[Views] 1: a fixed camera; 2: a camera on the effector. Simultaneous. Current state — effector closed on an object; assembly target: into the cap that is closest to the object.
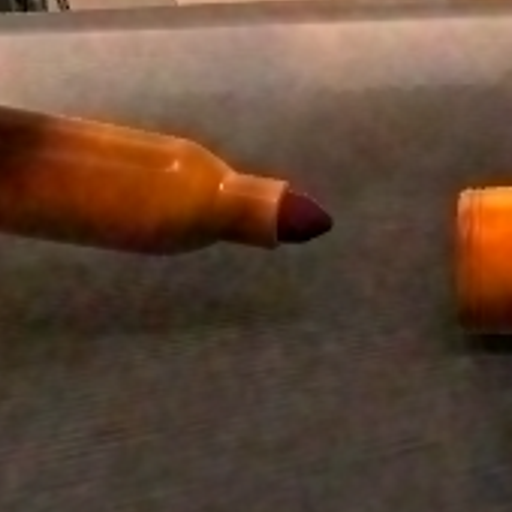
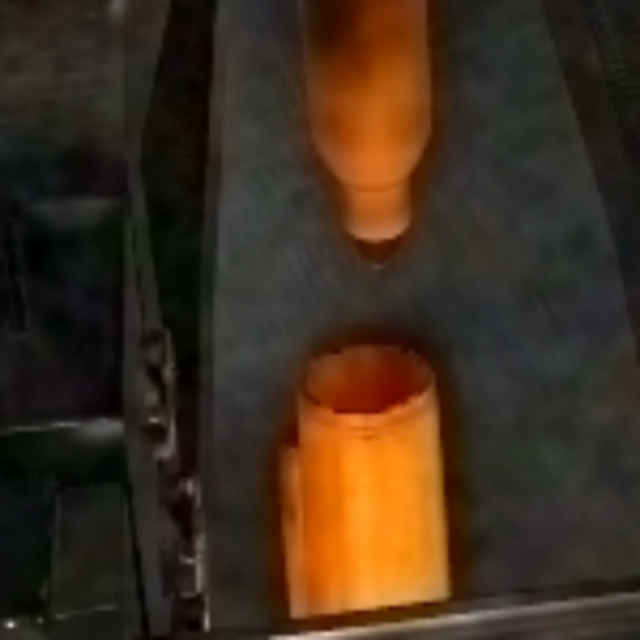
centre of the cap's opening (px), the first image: (462, 260)
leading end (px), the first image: (333, 224)
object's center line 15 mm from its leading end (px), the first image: (168, 197)
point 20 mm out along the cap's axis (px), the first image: (242, 263)
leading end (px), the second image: (379, 265)
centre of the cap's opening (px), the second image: (365, 378)
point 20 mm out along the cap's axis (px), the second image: (352, 167)
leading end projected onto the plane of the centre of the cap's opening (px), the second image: (387, 393)
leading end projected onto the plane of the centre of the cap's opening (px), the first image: (462, 223)
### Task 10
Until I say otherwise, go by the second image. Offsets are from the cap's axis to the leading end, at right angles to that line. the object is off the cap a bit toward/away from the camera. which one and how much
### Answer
toward, 2.9 mm
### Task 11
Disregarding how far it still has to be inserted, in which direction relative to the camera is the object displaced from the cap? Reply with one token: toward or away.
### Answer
toward
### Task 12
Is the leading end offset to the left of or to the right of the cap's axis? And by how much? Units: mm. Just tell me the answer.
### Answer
2.0 mm right
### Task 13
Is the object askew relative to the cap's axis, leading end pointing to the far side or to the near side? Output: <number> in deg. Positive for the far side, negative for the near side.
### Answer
11
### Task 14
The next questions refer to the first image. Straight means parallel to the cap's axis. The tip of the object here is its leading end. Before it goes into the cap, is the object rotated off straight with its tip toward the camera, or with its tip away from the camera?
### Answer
It's rotated with its tip away from the camera.
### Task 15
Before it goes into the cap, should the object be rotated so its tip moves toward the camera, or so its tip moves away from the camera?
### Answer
It should be rotated so its tip moves toward the camera.
